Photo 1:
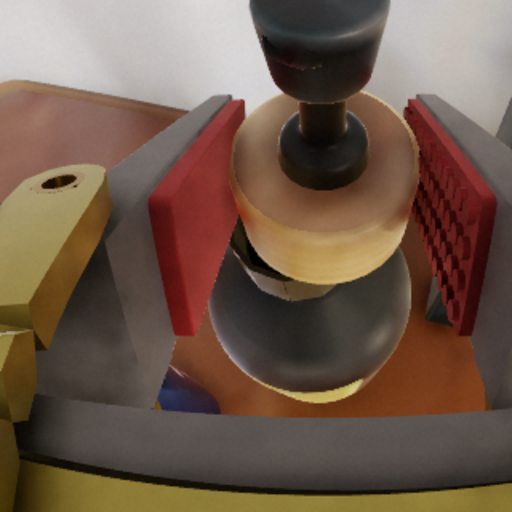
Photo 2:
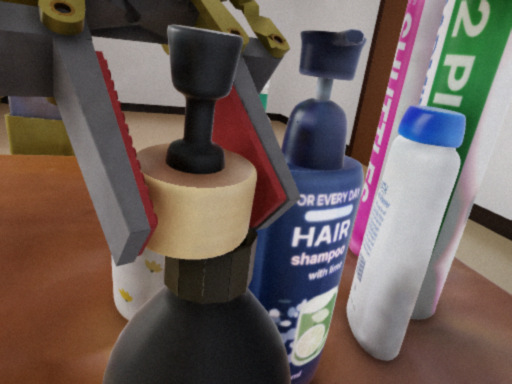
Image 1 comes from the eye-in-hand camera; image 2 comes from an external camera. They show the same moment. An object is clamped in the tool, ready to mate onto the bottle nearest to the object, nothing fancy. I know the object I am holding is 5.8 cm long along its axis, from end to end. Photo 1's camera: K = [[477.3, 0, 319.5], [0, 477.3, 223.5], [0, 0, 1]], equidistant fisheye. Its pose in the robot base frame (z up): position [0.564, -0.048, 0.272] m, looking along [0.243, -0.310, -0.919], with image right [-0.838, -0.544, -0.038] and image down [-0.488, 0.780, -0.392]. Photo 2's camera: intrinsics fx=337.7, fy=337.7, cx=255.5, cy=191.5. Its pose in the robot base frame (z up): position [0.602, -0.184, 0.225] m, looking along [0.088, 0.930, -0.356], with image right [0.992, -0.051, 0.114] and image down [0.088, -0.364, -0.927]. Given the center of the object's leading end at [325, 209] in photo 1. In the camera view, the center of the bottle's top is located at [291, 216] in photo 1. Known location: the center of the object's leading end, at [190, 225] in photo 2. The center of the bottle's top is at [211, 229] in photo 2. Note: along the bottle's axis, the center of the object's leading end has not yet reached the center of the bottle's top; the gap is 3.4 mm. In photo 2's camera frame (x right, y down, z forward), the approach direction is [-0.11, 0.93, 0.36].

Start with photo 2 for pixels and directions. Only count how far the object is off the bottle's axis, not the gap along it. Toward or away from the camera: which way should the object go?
Away from the camera

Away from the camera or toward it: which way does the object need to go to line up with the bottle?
away

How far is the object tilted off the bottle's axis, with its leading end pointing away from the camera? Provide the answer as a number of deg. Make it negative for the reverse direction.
4.9

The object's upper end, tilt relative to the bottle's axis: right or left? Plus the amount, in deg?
1.7° right

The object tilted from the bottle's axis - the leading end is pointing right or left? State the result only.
left
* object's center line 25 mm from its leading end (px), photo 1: [323, 142]
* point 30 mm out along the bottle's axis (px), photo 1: [275, 148]
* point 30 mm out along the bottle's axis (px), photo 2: [218, 144]
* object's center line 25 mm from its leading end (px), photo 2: [196, 153]
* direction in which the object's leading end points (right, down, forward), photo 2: [-0.15, 0.89, 0.43]
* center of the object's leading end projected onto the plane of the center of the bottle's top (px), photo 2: [190, 234]
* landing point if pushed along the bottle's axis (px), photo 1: [325, 215]
